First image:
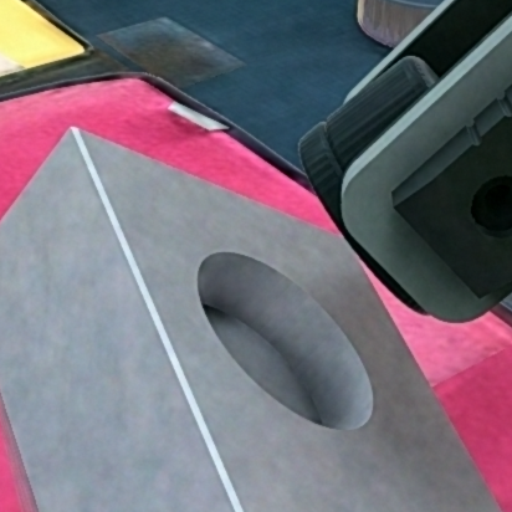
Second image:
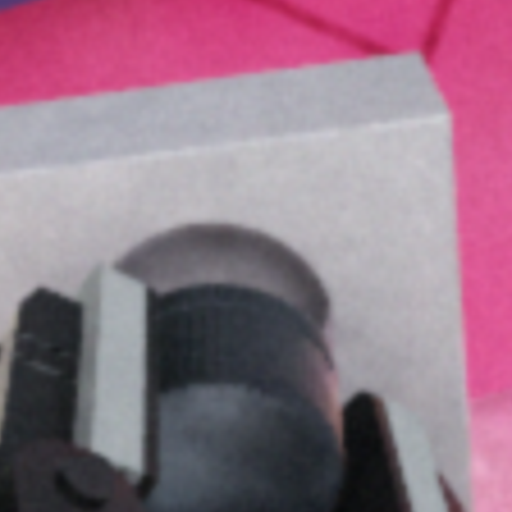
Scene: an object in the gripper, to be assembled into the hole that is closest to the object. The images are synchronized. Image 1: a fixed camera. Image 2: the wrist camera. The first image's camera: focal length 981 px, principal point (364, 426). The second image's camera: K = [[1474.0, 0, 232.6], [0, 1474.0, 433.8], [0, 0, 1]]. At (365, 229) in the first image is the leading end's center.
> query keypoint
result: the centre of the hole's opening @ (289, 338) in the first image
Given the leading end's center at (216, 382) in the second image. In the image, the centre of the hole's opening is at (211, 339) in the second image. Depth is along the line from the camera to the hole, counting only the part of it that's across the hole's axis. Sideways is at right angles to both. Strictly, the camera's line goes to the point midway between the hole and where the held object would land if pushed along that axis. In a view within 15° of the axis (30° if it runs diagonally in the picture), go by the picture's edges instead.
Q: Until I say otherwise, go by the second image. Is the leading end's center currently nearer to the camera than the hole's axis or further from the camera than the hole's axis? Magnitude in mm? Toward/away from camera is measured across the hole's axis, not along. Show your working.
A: The second image: leading end at (216, 382), hole at (211, 339)
The first image: leading end at (365, 229), hole at (289, 338)
Let g be the gap along the axis, d the offset away from the second image's camera, and s the offset to the right in the second image
s ≈ 0.6 mm
In the second image it looks 4.9 mm out along the axis: 0.42 g + 0.91 d = 4.9
In the first image it looks 17.1 mm out along the axis: 0.9 g + 0.32 d + 0.3 s = 17.1
Solving: g = 20.2 mm, d = -3.9 mm
Final answer: 3.9 mm nearer
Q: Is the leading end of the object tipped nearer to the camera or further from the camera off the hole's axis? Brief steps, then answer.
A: If it were straight, the object would be seen about 27° from end-on
It's seen about 37° from end-on
Its back end leans 37 - 27 = 10° further from the camera, so its leading end points nearer to the camera
Final answer: Nearer
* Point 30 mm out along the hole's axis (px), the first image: (438, 191)
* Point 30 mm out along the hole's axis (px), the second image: (212, 453)
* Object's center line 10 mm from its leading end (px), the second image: (217, 436)
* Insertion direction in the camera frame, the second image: [-0.02, -0.48, 0.88]
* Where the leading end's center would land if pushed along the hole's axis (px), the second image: (215, 312)
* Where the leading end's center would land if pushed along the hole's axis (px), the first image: (268, 327)
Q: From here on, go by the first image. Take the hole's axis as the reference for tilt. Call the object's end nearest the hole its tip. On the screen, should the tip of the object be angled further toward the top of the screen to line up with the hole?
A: No
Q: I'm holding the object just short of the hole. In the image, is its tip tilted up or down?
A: Up
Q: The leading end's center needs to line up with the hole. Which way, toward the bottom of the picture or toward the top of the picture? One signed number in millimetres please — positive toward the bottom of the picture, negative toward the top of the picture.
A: 3.2
